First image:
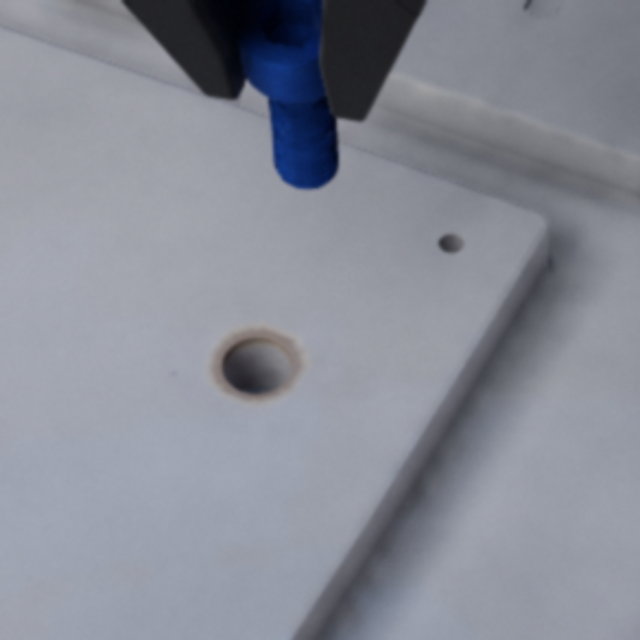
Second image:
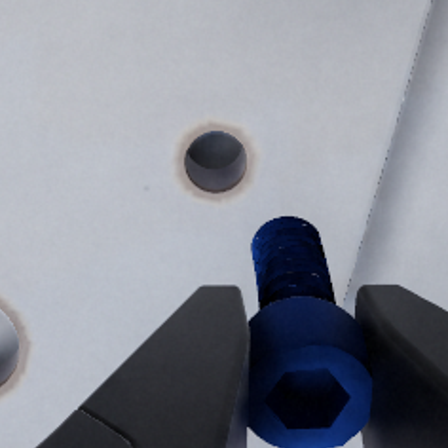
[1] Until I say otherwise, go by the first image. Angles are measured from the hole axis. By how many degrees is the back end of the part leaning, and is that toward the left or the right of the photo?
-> 3°, toward the left.

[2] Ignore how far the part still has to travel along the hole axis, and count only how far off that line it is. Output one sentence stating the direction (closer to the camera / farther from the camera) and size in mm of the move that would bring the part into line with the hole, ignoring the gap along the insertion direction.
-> Move it 0.9 mm closer to the camera.

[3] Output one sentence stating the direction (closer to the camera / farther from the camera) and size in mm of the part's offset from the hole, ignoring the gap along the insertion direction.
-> The part is 0.9 mm farther from the camera.

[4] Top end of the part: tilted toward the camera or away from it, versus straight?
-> Toward

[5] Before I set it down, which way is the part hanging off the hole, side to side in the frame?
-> Right

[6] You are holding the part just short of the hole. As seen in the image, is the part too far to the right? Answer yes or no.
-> Yes
